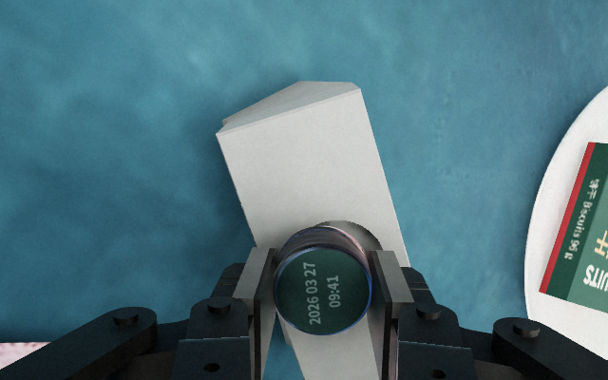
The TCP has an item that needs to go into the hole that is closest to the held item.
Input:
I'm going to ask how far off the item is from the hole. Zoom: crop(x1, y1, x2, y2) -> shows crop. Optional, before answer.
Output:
crop(210, 130, 460, 380)
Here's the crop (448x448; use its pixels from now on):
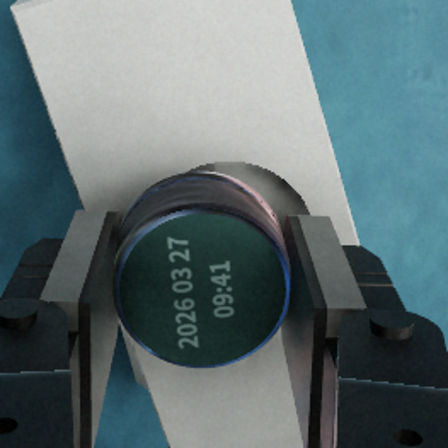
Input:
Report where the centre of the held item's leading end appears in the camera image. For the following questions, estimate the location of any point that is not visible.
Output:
(199, 250)
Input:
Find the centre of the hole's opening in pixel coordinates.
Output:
(227, 244)
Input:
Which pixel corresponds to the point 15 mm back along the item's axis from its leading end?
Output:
(202, 289)
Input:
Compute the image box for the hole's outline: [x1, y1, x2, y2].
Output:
[140, 161, 315, 323]
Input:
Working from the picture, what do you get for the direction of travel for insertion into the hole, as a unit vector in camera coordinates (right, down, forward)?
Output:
[0.00, -0.26, 0.97]
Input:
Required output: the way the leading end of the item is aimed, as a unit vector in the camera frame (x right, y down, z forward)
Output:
[0.00, -0.27, 0.96]
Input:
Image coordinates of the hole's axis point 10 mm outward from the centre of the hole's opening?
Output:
(231, 269)
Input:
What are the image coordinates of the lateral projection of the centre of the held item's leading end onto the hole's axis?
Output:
(228, 247)
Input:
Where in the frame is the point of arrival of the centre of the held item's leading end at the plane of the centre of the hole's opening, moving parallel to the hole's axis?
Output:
(199, 247)
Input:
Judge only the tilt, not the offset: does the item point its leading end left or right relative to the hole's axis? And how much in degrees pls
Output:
0°
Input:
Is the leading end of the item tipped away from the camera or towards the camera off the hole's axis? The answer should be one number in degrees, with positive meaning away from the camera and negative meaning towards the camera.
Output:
0
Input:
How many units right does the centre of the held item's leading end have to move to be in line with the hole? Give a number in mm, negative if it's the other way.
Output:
+4.9
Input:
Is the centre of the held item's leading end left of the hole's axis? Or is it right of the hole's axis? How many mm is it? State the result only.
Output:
left, 4.9 mm
